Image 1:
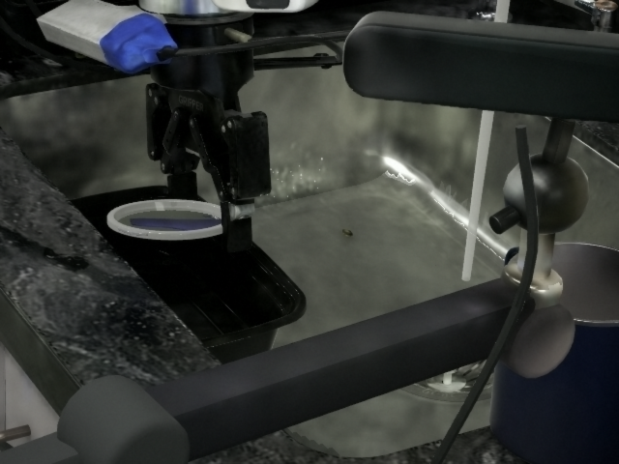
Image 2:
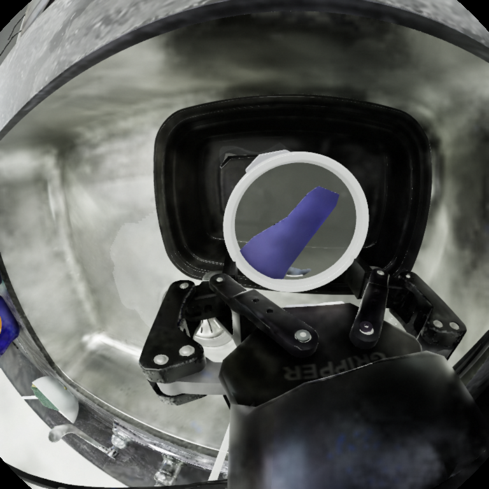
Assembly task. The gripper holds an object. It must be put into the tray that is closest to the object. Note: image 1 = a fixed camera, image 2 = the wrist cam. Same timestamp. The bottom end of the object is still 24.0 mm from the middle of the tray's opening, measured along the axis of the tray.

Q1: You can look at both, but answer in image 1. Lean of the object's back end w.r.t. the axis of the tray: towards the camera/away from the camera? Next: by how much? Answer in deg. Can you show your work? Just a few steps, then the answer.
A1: Leading end at (174, 225)
10 mm back along its center line: (174, 211)
If it were straight, that would be at (174, 213)
The difference has a component of 1.4 px away from the camera
At about 0.65 px/mm, that's 1.4 / 0.65 = 2.2 mm
Its back end leans asin(2.2 / 10) = 13° that way, so its leading end points towards the camera
So: Away, 13°
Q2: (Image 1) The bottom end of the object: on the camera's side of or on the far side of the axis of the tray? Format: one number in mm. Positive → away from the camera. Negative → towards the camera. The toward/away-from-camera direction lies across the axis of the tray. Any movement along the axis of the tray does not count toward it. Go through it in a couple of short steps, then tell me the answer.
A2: Leading end at (174, 225), tray at (159, 260)
Gap along the axis ≈ 24.0 mm
Pushed straight in, it lands at (173, 253)
Its miss has a component of 7.2 px away from the camera
Scale that way ≈ 0.67 px/mm
Offset = 7.2 / 0.67 = 10.7 mm
So: 10.7
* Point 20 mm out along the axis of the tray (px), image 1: (160, 236)
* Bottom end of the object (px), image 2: (295, 228)
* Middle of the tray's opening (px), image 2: (289, 200)
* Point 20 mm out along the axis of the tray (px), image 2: (288, 206)
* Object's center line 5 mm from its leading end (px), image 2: (297, 232)
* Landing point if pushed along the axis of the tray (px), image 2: (296, 219)
